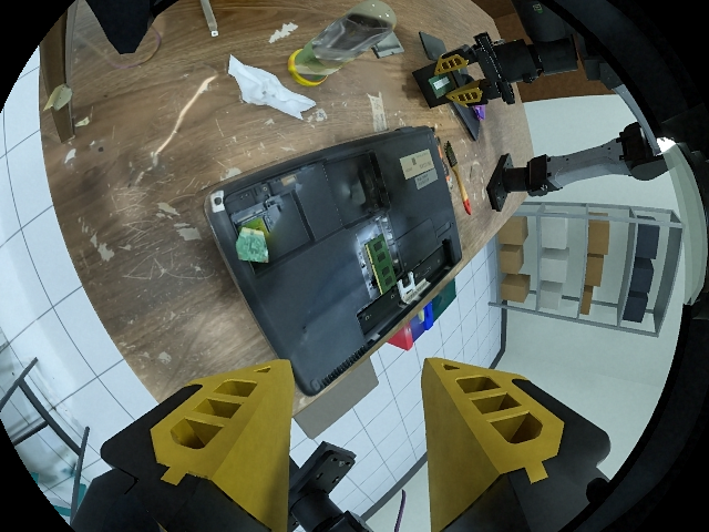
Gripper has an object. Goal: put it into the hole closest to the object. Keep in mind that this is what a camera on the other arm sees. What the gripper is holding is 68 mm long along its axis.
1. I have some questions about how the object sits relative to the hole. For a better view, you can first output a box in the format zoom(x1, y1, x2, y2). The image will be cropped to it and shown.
zoom(390, 30, 510, 150)
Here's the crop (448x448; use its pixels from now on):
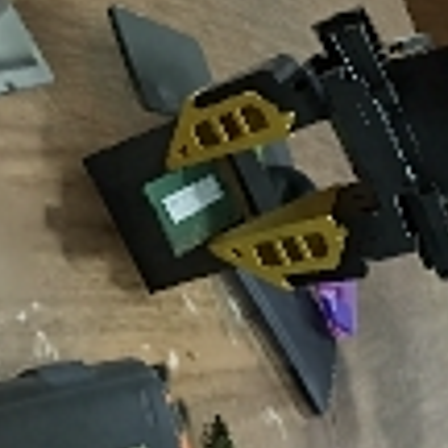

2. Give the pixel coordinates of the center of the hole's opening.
[232, 184]

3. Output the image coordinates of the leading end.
[227, 186]

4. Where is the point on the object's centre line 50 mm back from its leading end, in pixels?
[179, 211]

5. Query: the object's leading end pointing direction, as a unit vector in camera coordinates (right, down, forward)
[0.62, -0.69, 0.37]

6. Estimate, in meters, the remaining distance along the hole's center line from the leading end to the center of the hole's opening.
Unclear from this far: roughly 0.0000 to 0.0330 m. A closer look would help.

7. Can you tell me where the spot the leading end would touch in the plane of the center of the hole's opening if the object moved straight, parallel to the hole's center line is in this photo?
[228, 185]

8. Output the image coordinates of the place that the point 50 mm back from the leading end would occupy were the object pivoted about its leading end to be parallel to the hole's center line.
[182, 207]

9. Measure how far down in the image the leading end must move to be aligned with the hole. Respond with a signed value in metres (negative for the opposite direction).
-0.0008

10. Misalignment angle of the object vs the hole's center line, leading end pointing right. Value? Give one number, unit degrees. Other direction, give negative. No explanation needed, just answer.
1.2

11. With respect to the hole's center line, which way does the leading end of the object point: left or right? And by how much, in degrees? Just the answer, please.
Right, 1.2°
